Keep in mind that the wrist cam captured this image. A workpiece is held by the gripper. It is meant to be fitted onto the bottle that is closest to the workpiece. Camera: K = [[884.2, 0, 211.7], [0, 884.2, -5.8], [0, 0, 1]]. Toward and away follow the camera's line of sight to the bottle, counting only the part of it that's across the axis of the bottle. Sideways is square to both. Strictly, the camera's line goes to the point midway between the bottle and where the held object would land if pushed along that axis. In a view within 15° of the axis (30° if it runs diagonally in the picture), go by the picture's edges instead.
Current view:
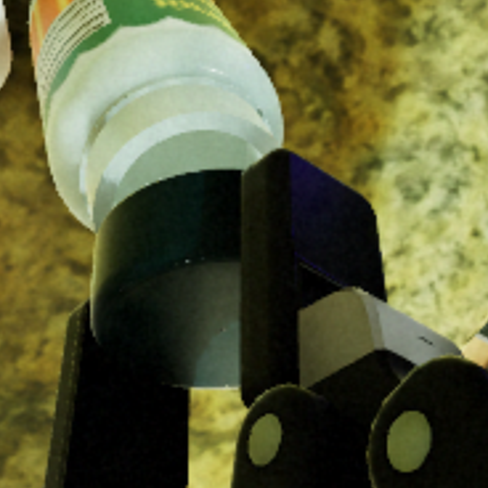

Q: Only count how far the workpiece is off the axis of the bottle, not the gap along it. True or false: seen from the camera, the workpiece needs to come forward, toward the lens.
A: False

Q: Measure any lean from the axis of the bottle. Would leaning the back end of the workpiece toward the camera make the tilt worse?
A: No

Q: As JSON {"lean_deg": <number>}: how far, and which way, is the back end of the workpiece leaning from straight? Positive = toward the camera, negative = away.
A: {"lean_deg": -16}

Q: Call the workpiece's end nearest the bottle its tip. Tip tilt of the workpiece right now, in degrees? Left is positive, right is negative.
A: -17°
